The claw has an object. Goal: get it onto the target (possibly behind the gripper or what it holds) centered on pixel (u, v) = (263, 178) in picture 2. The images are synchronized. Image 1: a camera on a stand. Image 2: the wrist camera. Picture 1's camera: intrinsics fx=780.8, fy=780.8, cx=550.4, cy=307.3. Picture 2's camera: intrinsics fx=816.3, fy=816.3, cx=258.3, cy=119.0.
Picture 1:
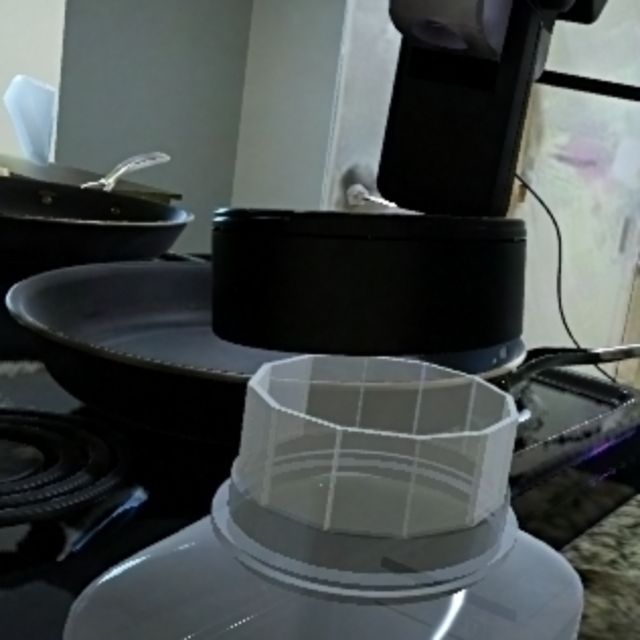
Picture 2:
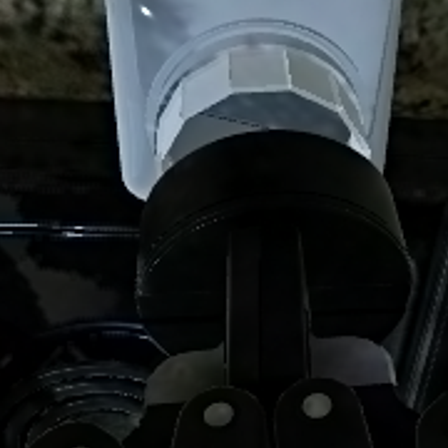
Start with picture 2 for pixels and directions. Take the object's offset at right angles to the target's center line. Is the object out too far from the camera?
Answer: Yes

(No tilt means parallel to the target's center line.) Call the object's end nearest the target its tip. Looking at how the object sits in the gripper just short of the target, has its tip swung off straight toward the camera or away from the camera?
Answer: Its tip has swung 8° toward the camera.

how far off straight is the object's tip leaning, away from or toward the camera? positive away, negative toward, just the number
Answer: -8°
